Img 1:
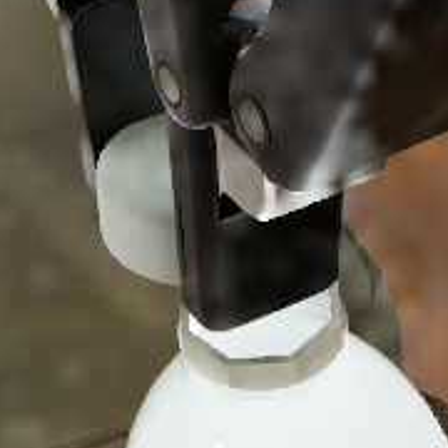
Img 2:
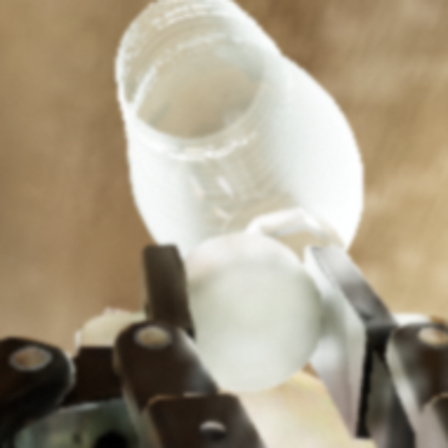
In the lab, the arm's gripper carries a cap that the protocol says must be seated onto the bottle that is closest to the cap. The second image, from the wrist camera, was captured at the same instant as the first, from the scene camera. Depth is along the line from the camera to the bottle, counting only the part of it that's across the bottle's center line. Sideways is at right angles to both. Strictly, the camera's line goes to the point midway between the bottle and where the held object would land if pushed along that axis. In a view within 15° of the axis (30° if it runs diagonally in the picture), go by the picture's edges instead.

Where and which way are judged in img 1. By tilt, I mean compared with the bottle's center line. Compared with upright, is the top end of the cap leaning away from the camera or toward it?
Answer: away
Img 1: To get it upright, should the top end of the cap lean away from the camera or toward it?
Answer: toward
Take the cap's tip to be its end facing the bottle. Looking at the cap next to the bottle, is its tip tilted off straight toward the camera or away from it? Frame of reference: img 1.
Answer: Its tip is tilted off toward the camera.
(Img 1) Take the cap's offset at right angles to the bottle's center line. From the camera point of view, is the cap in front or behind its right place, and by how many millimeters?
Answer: Behind, 11.4 mm
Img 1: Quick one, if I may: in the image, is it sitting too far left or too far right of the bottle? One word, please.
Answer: left
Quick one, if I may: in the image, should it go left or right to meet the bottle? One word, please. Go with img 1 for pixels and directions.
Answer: right
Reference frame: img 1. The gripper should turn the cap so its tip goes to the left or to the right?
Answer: So the tip goes to the right.
